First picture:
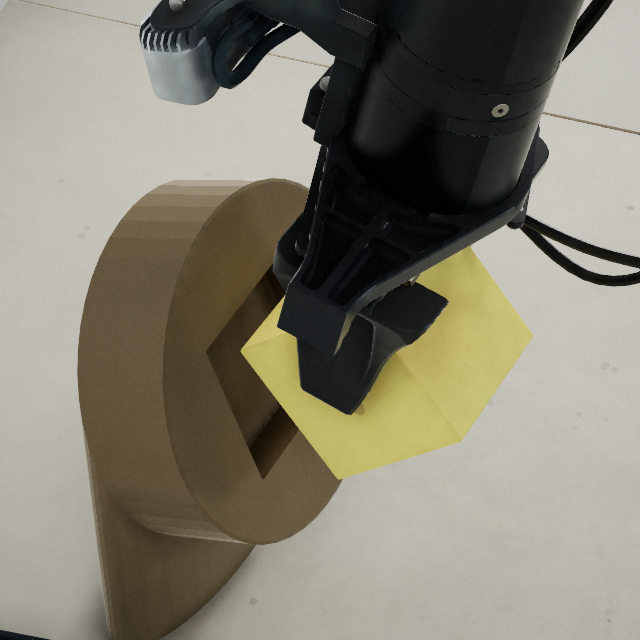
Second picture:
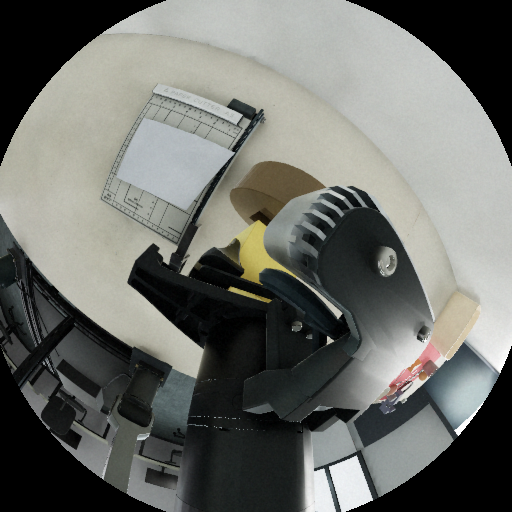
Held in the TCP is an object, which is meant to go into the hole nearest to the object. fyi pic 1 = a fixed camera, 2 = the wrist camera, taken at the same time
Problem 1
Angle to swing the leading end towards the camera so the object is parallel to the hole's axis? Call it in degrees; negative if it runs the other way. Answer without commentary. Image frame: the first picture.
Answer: 13
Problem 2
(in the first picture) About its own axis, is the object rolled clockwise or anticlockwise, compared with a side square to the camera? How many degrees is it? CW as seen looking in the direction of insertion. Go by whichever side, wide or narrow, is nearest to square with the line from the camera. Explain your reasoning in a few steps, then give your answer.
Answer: Across its leading end, its midline runs from (279, 300) to (375, 428)
Square to the camera, that would run from (299, 286) to (357, 443)
So it's rolled about 23° anticlockwise
=> anticlockwise, 23 deg
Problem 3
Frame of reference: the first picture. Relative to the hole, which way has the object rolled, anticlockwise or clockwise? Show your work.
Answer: Across its leading end, its midline runs from (279, 300) to (375, 428)
Matched to the hole, that would run from (277, 303) to (377, 425)
So it's rolled about 3° clockwise
=> clockwise
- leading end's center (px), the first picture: (328, 364)
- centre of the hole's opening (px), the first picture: (275, 361)
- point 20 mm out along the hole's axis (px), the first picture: (321, 364)
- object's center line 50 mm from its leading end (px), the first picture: (428, 327)
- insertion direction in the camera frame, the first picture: [-0.83, -0.04, 0.55]
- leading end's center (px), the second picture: (265, 247)
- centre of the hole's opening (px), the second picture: (277, 230)
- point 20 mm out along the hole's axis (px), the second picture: (266, 245)
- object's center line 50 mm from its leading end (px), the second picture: (245, 288)
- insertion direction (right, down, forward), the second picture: [0.58, -0.81, 0.13]
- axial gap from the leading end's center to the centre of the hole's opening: 22.6 mm
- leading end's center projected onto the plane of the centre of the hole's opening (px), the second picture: (277, 231)
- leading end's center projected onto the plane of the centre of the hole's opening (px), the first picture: (275, 361)
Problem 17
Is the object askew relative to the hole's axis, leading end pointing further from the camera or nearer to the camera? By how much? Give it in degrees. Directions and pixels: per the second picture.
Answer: further, 20 deg
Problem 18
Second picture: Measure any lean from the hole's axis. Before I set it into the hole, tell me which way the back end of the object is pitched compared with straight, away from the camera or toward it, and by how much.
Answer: Toward the camera by 20°
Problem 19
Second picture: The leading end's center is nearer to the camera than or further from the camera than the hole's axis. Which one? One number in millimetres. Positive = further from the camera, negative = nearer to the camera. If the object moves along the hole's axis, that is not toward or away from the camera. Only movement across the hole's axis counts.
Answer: 0.2
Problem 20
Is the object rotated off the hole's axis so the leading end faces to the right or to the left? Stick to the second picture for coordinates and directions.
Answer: left
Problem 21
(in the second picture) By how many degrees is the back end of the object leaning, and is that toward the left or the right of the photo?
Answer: 8°, toward the right.
